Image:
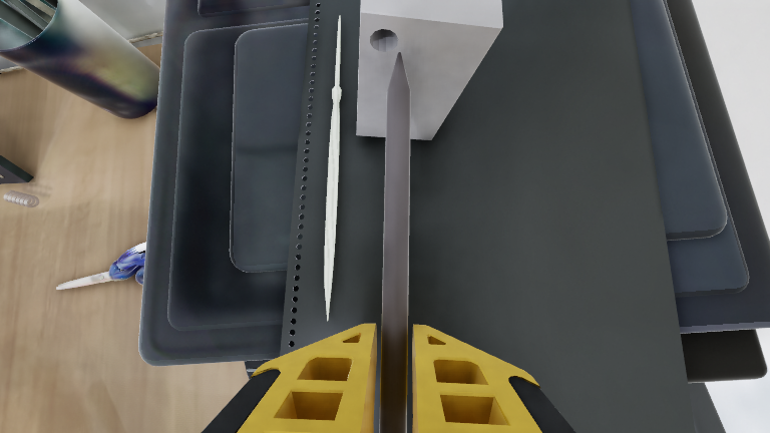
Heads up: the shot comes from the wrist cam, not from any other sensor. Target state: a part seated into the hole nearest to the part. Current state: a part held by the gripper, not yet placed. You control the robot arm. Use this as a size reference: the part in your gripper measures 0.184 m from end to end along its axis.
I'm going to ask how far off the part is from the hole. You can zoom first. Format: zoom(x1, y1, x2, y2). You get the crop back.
zoom(330, 10, 470, 150)
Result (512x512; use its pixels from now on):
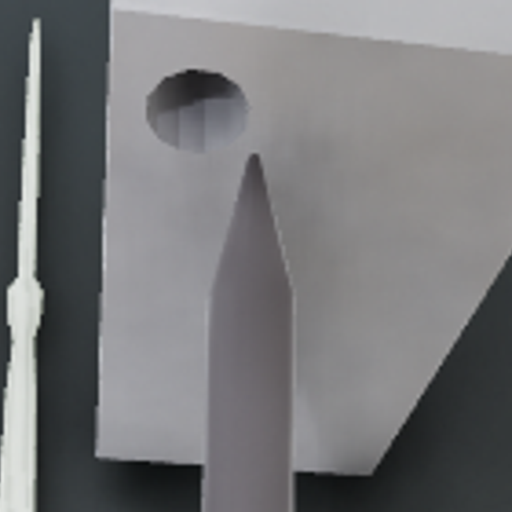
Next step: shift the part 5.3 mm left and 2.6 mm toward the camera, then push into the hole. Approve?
No. Tilt the part's back end 4 degrees toward the camera, pivoting on its leading end. Then make that move, and push it straight in.
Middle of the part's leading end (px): (253, 154)
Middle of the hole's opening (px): (197, 113)
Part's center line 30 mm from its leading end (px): (248, 456)
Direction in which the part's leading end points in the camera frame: [0.02, -0.99, 0.10]
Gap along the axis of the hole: 2.1 mm
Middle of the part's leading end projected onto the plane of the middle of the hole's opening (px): (253, 134)
